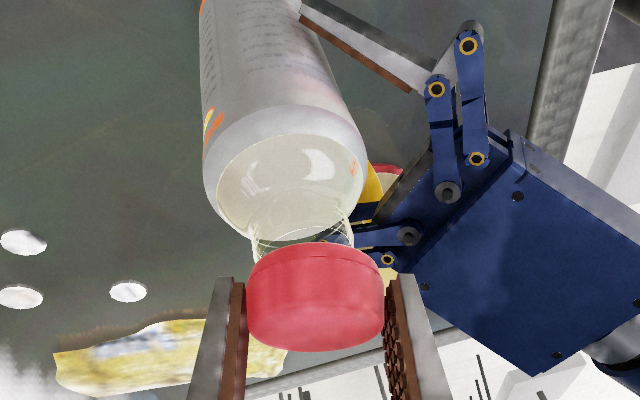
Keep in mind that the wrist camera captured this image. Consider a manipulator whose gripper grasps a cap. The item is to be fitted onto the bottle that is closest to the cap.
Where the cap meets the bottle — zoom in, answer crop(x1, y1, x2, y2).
crop(180, 140, 410, 370)
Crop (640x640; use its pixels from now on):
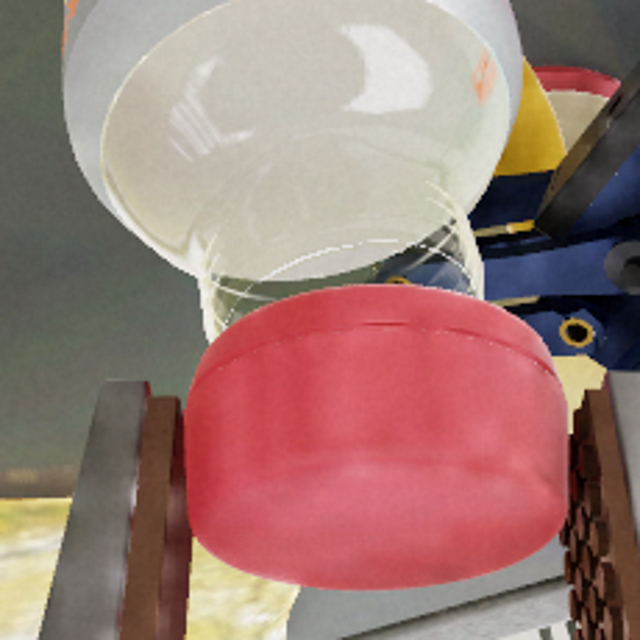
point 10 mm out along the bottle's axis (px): x=369, y=407
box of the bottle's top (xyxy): [216, 239, 482, 408]
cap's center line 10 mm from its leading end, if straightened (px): x=394, y=450
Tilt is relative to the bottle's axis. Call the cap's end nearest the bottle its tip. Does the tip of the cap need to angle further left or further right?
Further left
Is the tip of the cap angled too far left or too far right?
Too far right
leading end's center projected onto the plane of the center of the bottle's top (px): x=365, y=327
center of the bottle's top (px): x=352, y=330
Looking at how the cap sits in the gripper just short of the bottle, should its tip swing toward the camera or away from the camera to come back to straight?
Its tip should swing 6° away from the camera.
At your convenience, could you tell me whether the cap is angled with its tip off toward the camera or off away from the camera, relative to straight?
Toward
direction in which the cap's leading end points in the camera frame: [-0.03, -0.80, 0.60]
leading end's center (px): x=375, y=369
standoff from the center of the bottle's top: 5.6 mm
